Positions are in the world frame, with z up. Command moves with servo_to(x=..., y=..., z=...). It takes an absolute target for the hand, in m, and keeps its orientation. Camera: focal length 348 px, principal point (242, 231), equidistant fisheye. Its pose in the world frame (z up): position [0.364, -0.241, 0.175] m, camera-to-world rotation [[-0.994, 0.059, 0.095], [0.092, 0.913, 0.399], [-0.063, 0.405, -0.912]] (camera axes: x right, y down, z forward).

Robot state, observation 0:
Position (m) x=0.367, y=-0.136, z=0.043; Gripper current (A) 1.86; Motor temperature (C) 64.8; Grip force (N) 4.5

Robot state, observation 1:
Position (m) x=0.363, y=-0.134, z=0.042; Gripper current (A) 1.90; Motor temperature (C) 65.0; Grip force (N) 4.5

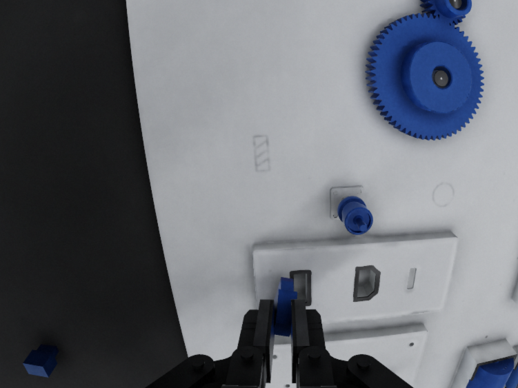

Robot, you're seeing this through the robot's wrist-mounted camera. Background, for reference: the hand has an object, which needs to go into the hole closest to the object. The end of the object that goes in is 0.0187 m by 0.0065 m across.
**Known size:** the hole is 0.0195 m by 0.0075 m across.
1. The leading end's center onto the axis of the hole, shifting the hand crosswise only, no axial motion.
servo_to(x=0.353, y=-0.130, z=0.042)
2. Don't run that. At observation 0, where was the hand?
x=0.367, y=-0.136, z=0.043
